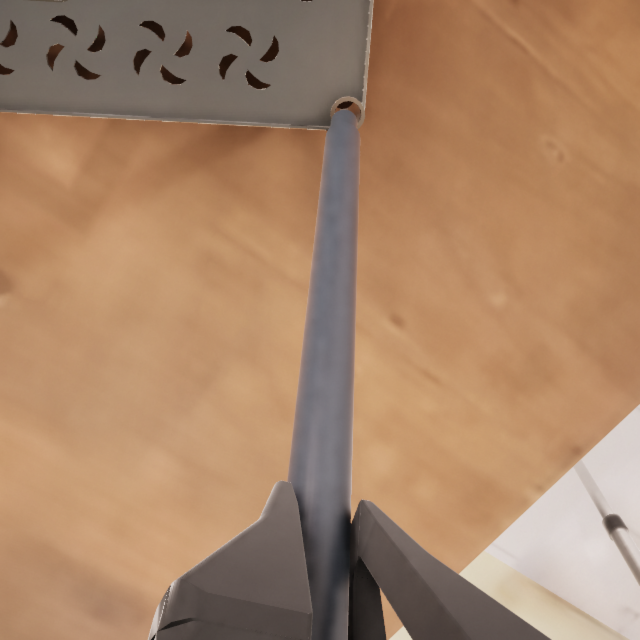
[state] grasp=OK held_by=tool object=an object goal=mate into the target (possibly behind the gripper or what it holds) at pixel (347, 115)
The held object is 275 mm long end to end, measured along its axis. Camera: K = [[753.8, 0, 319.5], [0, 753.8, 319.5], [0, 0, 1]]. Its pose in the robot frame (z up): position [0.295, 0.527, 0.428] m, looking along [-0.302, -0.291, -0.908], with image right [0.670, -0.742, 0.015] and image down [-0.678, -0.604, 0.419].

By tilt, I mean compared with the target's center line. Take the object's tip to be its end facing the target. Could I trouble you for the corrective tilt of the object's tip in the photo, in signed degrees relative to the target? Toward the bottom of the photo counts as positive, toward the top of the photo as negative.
+13°
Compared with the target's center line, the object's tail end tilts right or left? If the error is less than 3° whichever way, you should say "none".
Left
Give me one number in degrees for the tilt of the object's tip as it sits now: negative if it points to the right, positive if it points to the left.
-4°
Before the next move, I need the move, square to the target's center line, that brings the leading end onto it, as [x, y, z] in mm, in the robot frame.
[3.1, 0.2, 0.0]
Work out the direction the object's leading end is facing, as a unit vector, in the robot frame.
[0.22, 0.10, -0.97]
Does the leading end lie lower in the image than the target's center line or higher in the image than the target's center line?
Lower
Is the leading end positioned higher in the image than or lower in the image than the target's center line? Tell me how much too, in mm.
Lower, 2 mm
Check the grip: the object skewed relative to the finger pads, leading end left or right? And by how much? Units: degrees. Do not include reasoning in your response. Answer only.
0°
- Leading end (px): [344, 122]
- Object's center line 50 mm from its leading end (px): [340, 171]
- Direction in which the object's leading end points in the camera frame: [0.05, -0.62, 0.79]
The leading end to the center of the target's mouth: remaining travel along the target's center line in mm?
Can't tell exactly when looking along the axis: about 0 to 19 mm. A look from the side would settle it.
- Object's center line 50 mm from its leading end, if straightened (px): [349, 144]
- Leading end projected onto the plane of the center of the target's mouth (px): [343, 120]
